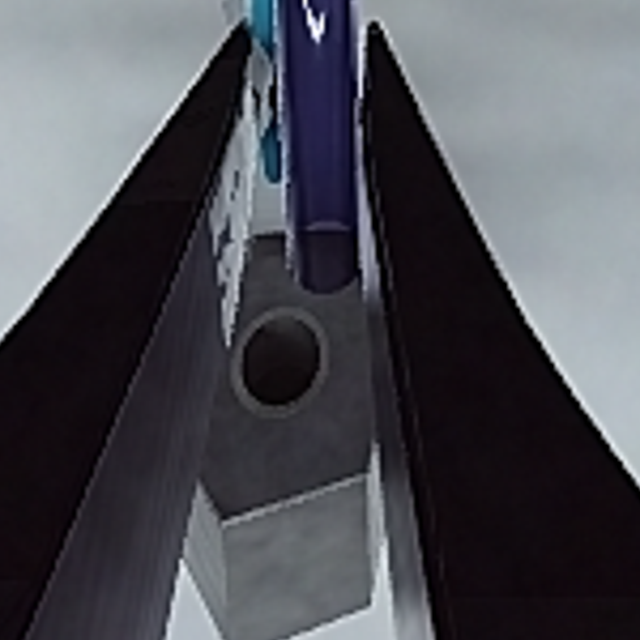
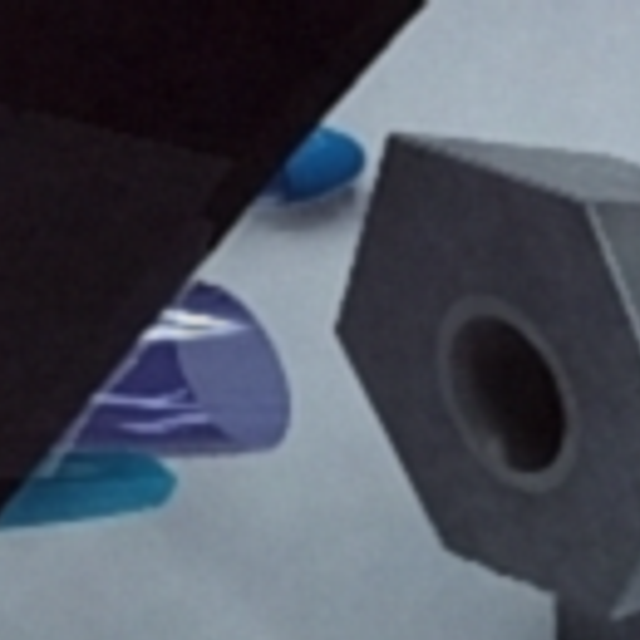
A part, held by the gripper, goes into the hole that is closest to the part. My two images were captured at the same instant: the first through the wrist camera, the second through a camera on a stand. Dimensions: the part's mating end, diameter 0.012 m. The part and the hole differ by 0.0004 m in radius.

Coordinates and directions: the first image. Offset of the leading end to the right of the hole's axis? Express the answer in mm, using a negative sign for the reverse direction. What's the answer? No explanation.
+7.9

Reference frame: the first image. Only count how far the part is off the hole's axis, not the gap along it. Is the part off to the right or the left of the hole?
It's off to the right.

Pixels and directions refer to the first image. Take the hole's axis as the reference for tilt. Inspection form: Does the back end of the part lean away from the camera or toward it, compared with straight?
The back end leans 4.2° toward the camera.

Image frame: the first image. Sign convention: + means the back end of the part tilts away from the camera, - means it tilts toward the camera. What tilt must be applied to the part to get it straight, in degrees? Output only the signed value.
+4.2
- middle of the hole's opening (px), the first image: (280, 358)
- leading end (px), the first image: (326, 253)
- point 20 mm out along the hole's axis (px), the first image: (275, 259)
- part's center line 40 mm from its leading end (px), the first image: (318, 45)
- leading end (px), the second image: (230, 370)
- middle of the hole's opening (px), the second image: (506, 396)
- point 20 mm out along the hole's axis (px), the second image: (311, 417)
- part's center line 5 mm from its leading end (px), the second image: (166, 370)
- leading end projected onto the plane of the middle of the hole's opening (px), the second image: (436, 356)
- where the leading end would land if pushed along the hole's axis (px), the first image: (329, 352)

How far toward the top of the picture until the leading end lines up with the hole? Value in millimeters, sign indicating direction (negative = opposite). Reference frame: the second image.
-3.6

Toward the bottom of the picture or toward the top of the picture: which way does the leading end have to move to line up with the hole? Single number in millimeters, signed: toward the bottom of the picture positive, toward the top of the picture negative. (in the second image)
+3.6
